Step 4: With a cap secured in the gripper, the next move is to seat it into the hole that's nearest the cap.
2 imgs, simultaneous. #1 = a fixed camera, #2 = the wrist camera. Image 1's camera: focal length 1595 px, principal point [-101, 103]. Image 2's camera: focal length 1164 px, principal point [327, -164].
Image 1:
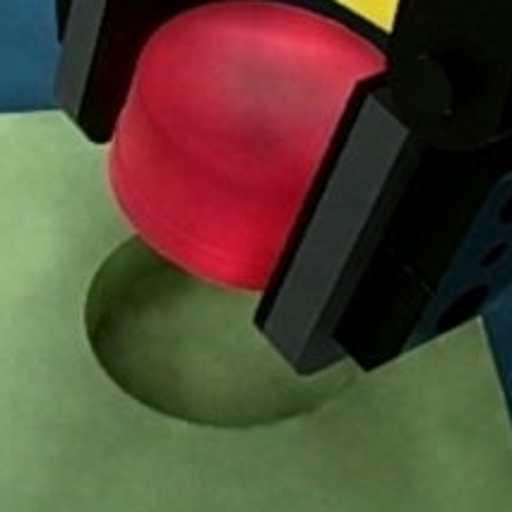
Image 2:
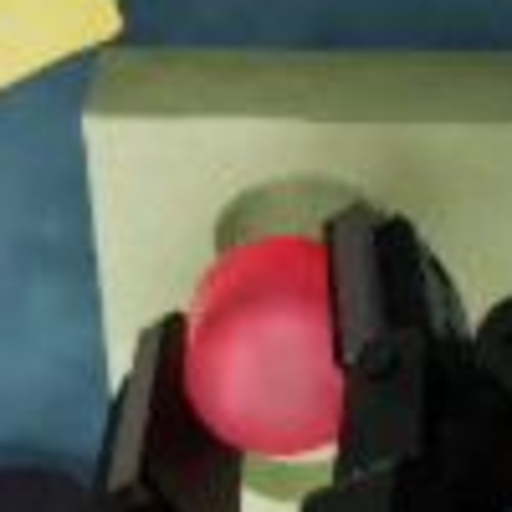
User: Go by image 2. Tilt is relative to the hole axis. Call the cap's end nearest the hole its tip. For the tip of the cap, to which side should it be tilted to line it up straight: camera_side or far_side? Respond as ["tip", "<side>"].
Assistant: ["tip", "camera_side"]

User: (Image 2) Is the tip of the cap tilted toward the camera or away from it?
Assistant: away

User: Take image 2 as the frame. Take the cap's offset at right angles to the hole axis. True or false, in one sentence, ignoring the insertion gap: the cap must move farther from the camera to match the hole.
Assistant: True, it must move farther from the camera.

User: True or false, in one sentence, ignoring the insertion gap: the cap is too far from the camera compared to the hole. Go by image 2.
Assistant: False, it is not too far from the camera.
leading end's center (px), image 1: [244, 186]
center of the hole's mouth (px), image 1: [224, 312]
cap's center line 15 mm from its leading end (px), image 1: [281, 87]
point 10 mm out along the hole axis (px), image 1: [224, 254]
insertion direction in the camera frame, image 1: [0.13, 0.74, 0.67]
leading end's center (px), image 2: [283, 315]
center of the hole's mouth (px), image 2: [303, 243]
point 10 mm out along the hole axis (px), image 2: [302, 288]
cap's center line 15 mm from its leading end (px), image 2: [282, 379]
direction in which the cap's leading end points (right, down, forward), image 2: [-0.03, -0.25, 0.97]
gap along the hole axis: 17.6 mm
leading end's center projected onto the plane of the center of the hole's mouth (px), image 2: [285, 233]
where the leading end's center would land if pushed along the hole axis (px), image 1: [241, 291]

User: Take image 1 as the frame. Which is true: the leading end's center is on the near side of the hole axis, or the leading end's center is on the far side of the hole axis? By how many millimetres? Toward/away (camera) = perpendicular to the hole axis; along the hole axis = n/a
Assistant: far side, 3.4 mm

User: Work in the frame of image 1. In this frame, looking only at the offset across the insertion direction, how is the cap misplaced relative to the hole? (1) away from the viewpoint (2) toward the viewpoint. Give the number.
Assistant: 1
